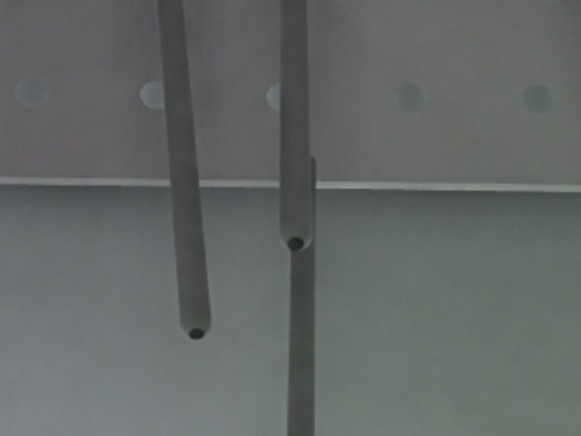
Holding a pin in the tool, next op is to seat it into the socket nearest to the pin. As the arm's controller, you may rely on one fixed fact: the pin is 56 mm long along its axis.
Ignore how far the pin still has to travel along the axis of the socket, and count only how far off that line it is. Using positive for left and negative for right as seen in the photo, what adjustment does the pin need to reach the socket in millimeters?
+2 mm
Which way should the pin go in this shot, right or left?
It should go left.
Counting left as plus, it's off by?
-2 mm
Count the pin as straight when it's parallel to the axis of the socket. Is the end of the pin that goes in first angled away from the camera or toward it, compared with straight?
toward
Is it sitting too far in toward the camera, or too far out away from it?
Too far in toward the camera
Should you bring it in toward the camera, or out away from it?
Out away from it
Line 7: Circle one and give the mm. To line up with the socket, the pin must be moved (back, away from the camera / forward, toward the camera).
Back, away from the camera, 2 mm
